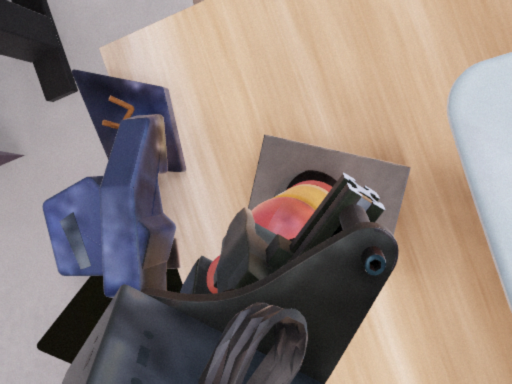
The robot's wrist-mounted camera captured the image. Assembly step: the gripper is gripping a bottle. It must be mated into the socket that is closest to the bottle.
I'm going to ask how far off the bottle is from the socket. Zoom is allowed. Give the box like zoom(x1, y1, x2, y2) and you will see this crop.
zoom(260, 160, 400, 300)
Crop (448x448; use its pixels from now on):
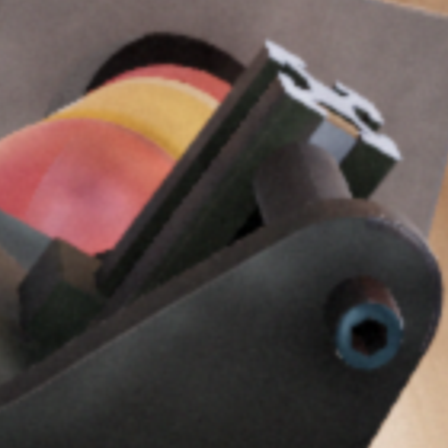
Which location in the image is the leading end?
(171,174)
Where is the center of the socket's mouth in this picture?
(159,156)
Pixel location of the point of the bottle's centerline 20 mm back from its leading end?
(139,202)
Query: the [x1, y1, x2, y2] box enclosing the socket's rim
[39, 33, 283, 277]
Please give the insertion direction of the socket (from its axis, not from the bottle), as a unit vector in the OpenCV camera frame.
[0.22, -0.06, 0.97]
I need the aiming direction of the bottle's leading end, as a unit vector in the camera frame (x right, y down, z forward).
[0.31, -0.15, 0.94]
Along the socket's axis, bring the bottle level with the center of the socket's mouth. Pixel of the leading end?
(174,172)
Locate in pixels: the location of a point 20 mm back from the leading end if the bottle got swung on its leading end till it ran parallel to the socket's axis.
(152,189)
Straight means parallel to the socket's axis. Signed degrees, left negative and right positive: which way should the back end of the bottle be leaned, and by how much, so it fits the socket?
+5°
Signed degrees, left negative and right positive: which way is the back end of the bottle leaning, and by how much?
-5°
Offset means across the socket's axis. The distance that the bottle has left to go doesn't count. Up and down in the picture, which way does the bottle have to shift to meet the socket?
Up
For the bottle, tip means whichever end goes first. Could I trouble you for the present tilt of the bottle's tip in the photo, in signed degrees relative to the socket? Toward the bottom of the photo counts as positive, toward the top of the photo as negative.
-6°
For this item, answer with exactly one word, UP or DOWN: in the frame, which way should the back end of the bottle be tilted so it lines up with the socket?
UP
